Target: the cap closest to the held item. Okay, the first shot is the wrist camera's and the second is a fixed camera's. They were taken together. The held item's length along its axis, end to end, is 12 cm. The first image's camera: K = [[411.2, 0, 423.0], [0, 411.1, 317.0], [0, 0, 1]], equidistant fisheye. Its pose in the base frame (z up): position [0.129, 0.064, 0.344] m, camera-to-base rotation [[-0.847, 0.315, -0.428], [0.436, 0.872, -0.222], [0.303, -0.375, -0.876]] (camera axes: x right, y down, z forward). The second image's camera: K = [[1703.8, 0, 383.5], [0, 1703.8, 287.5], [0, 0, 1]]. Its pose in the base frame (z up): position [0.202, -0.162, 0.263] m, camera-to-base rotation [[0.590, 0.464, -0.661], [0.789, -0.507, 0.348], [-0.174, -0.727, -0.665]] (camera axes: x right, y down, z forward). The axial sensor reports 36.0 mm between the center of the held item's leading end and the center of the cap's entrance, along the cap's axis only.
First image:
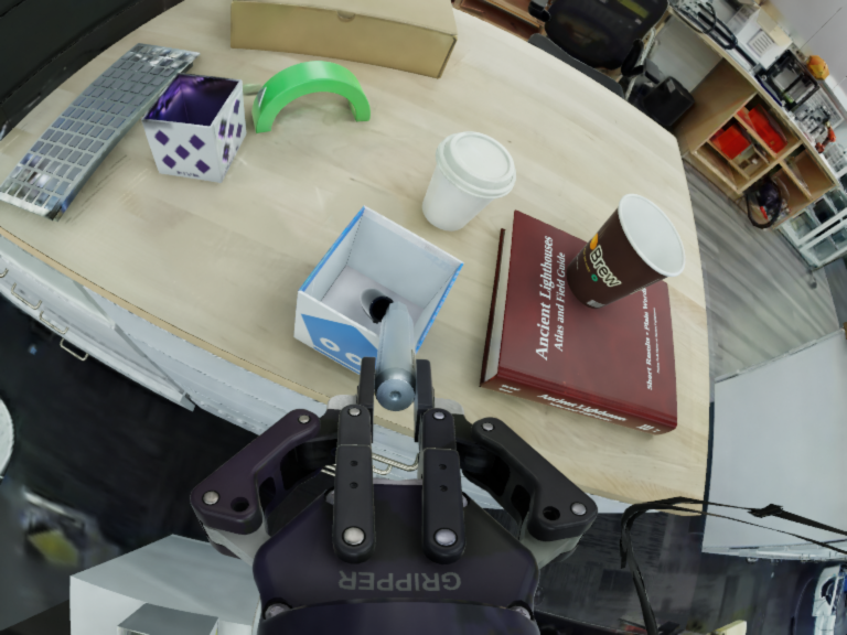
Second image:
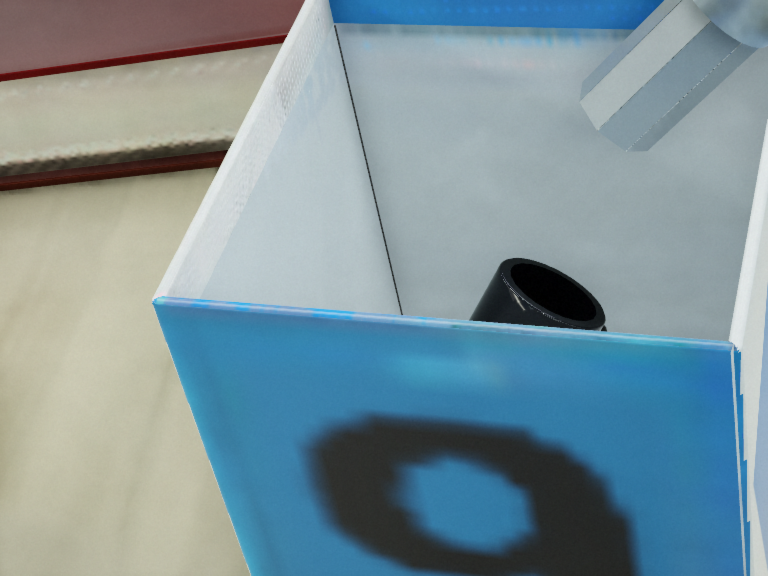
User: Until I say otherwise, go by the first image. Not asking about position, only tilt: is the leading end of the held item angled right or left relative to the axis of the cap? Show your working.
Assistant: Leading end at (397, 312)
50 mm back along its center line: (396, 339)
If it were straight, that would be at (422, 333)
The difference has a component of 25.1 px left
At about 1.57 px/mm, that's 25.1 / 1.57 = 16.0 mm
Its tail end leans asin(16.0 / 50) = 19° that way, so its leading end points right
Final answer: right

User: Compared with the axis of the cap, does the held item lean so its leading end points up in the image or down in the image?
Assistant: up

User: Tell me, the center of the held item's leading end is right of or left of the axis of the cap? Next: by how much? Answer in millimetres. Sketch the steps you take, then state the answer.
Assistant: Leading end at (397, 312), cap at (382, 309)
Gap along the axis ≈ 36.0 mm
Pushed straight in, it lands at (383, 300)
Its miss has a component of 1.1 px right
Scale that way ≈ 1.21 px/mm
Offset = 1.1 / 1.21 = 0.9 mm
Final answer: 0.9 mm right

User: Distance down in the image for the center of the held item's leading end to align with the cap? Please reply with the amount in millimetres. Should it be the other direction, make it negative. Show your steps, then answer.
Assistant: Leading end at (397, 312), cap at (382, 309)
Gap along the axis ≈ 36.0 mm
Pushed straight in, it lands at (383, 300)
Its miss has a component of 9.1 px up in the image
Scale that way ≈ 1.21 px/mm
Offset = 9.1 / 1.21 = 7.5 mm
Final answer: +7.5
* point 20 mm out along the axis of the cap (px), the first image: (389, 316)
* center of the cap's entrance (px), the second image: (553, 291)
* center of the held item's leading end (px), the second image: (614, 116)
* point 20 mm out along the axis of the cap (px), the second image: (605, 202)
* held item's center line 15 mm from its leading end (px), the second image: (672, 60)
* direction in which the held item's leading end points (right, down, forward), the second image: [-0.57, 0.56, 0.60]
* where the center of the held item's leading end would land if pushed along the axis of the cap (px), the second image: (519, 283)

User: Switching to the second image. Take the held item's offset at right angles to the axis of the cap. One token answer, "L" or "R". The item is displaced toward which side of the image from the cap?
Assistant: L
